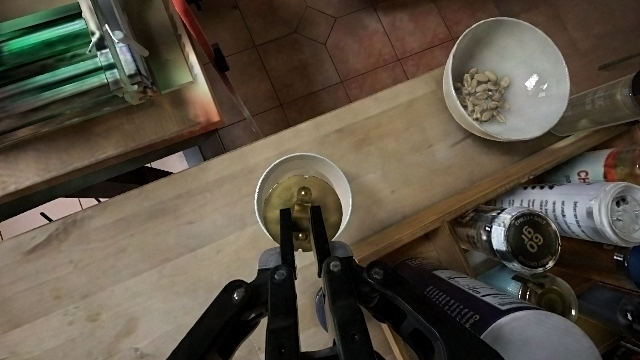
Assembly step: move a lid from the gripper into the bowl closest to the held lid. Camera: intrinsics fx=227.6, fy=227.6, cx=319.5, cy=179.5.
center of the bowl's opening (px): [304, 200]
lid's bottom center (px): [302, 213]
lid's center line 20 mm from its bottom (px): [301, 221]
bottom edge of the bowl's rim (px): [303, 248]
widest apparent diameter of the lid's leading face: 80 px
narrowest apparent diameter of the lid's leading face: 76 px
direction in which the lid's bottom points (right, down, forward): [-0.04, -0.11, 0.99]
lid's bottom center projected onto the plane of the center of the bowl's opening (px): [302, 212]
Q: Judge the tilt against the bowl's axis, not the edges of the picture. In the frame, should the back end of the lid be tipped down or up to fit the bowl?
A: up
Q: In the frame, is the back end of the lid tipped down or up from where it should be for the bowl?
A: down
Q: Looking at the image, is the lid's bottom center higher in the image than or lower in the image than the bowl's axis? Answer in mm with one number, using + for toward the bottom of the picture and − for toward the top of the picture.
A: 10.5
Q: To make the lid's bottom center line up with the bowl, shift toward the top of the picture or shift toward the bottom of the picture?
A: up
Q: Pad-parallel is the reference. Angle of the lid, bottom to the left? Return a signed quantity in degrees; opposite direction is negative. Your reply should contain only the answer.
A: -6
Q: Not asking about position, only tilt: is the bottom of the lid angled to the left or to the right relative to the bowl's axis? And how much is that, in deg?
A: 2° right
